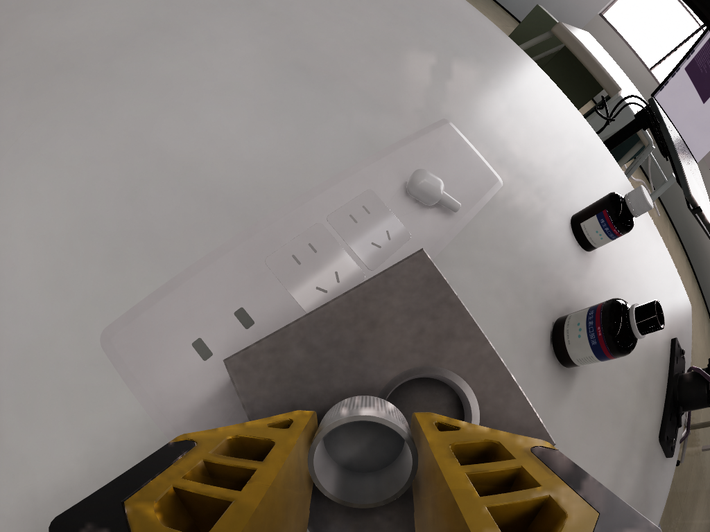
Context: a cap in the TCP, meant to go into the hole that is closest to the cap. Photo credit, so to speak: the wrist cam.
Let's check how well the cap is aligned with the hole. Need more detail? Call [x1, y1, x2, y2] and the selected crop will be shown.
[190, 132, 590, 532]
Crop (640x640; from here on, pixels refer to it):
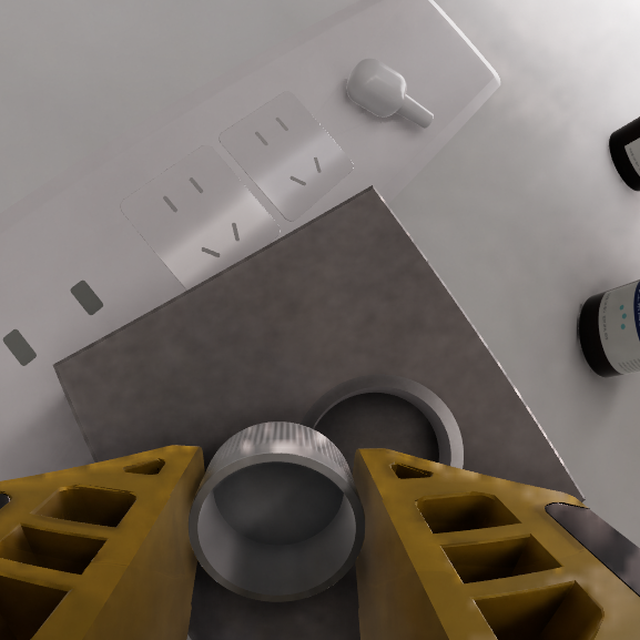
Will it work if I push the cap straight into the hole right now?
No. Tilt the cap's back end 3° left and 18° up in the image, pivoting on its leading end. Move the cap 19.4 mm right and 4.7 mm up in the image. Then slide it straight in.
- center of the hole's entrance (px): (378, 458)
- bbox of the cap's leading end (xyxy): [206, 419, 350, 547]
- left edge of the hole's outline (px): (304, 461)
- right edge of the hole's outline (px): (451, 452)
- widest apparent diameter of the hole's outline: 148 px
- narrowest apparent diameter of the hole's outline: 141 px
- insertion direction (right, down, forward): [0.10, 0.41, 0.90]
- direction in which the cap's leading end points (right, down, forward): [0.04, 0.12, 0.99]
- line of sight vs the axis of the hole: 6°
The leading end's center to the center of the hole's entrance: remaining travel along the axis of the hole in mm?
Unclear when looking along the axis: roughly 0 to 8 mm. A look from the side would settle it.
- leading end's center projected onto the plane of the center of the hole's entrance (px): (281, 484)
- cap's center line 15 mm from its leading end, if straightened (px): (271, 493)
